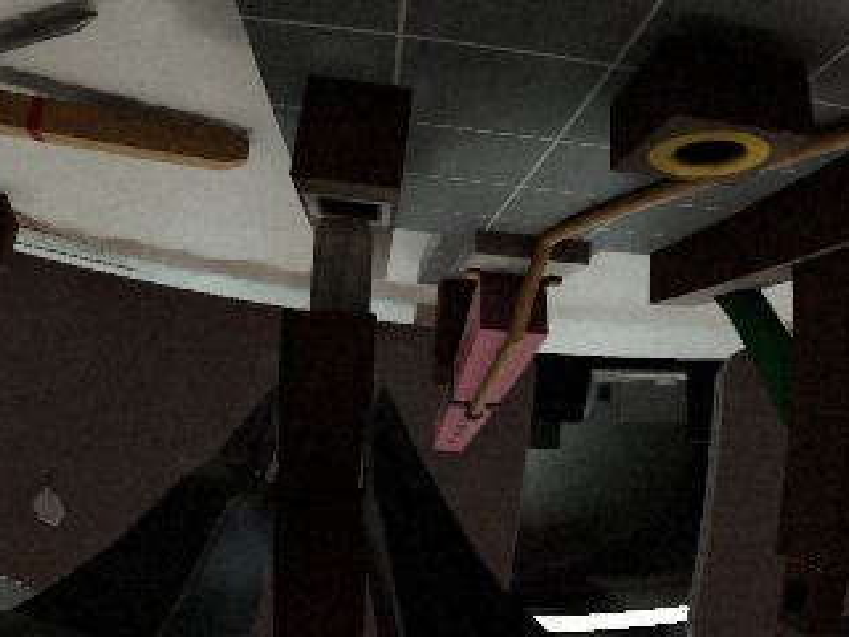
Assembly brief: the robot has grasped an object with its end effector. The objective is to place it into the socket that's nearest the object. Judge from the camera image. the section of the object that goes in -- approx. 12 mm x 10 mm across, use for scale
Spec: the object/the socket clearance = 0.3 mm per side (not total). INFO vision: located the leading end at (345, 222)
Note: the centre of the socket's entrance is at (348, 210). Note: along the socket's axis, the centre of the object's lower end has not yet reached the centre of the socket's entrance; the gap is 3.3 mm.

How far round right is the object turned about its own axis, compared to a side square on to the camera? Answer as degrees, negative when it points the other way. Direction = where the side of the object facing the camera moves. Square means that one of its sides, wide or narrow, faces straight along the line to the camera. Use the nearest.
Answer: -3

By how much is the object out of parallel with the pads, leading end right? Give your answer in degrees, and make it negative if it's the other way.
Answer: 0

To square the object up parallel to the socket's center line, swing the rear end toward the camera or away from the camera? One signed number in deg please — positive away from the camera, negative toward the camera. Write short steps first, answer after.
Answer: Leading end at (345, 222)
50 mm back along its center line: (333, 502)
If it were straight, that would be at (306, 502)
The difference has a component of 3.1 px away from the camera
At about 1.27 px/mm, that's 3.1 / 1.27 = 2.4 mm
Its rear end leans asin(2.4 / 50) = 3° that way, so its leading end points toward the camera
Answer: -3

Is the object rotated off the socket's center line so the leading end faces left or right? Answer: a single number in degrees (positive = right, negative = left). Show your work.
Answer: Leading end at (345, 222)
50 mm back along its center line: (333, 502)
If it were straight, that would be at (306, 502)
The difference has a component of 27.0 px right
At about 5.9 px/mm, that's 27.0 / 5.9 = 4.6 mm
Its rear end leans asin(4.6 / 50) = 5° that way, so its leading end points left
Answer: -5

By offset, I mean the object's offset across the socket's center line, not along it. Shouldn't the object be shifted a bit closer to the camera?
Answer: No

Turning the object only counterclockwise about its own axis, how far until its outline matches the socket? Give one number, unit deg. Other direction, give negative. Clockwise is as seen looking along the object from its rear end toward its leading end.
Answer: 0

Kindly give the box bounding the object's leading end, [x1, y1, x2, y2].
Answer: [319, 215, 370, 228]

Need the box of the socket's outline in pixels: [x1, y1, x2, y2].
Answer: [315, 196, 379, 222]

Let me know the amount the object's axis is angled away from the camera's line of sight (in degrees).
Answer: 80 degrees

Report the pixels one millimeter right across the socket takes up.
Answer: 5.4

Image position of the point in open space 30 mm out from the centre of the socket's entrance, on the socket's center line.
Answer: (325, 371)

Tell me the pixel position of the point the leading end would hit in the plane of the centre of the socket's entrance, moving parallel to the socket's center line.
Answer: (348, 204)

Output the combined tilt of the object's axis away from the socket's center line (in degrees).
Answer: 6 degrees

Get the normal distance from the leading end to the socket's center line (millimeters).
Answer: 4.7 mm
